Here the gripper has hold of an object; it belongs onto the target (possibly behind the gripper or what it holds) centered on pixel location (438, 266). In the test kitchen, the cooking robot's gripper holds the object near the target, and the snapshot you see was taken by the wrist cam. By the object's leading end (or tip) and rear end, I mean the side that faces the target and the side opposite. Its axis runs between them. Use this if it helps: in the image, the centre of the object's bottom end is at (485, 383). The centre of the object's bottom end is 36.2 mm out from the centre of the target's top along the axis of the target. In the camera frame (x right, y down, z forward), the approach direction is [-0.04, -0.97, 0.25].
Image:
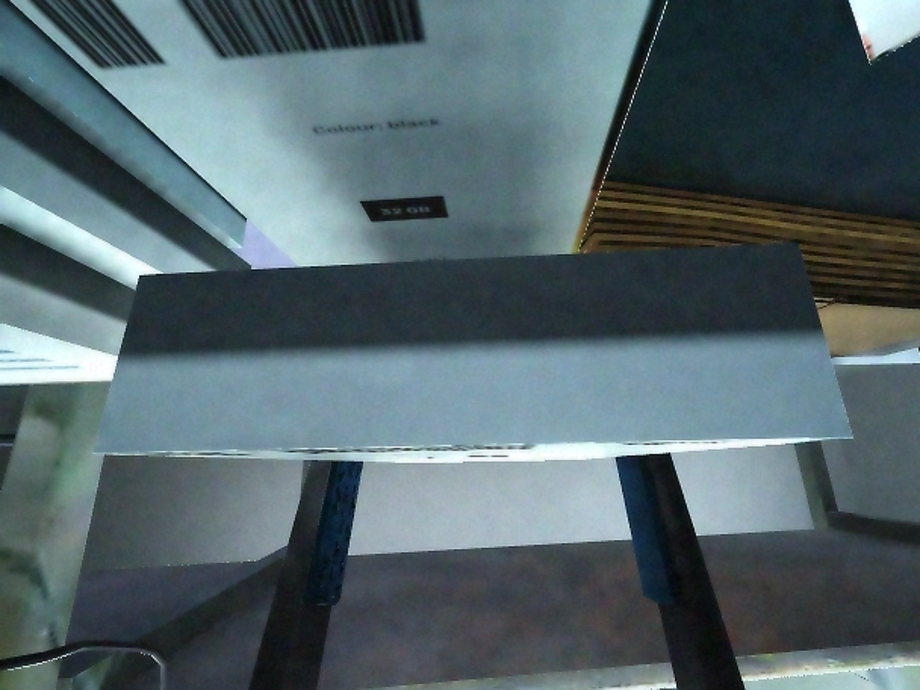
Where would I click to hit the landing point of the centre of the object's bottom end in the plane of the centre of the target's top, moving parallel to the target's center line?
(482, 283)

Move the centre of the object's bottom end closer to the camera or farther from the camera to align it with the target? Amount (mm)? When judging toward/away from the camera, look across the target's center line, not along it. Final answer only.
Closer, 12 mm

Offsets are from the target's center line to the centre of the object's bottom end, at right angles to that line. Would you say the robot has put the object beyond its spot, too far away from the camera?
Yes

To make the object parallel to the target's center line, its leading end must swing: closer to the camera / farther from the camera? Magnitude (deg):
Closer, 1°

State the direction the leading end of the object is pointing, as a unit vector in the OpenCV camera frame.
[-0.02, -0.96, 0.27]

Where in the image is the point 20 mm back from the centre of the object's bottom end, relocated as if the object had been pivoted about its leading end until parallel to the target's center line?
(488, 445)

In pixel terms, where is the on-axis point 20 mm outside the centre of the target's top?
(439, 325)

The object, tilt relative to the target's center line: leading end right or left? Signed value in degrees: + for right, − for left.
+1

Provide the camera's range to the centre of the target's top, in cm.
12.3 cm
